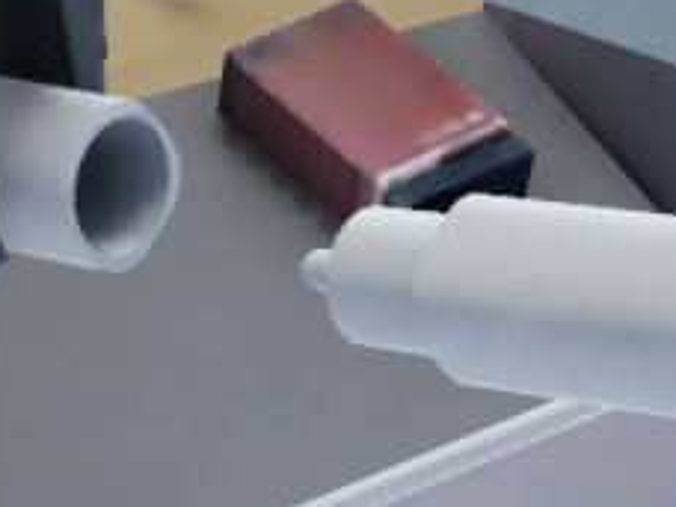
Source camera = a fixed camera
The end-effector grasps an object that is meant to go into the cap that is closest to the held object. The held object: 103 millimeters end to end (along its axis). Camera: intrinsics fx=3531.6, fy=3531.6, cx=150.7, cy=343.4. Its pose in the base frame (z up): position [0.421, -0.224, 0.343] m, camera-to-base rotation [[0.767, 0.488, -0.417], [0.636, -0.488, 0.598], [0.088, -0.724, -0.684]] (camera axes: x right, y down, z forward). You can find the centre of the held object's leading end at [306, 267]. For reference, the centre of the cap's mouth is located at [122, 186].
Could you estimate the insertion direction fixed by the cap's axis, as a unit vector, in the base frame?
[-0.93, 0.00, -0.38]

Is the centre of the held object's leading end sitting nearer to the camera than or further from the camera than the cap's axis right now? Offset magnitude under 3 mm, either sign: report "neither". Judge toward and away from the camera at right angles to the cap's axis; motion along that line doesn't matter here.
neither

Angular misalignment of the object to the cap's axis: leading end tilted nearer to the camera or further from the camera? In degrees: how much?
2° further

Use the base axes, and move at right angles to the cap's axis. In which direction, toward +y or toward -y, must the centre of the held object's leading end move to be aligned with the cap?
+y

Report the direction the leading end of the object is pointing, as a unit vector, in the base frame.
[-0.90, -0.01, -0.44]

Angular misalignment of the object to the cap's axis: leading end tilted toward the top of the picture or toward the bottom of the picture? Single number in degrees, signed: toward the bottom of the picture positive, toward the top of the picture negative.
3

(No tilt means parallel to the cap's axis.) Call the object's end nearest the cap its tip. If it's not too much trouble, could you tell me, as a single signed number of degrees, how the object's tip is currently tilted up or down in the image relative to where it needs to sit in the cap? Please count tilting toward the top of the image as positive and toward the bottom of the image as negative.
-3°
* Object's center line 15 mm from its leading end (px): [464, 288]
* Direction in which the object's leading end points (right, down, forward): [-0.73, -0.12, 0.67]
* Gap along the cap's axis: 20.0 mm
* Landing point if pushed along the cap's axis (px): [110, 225]
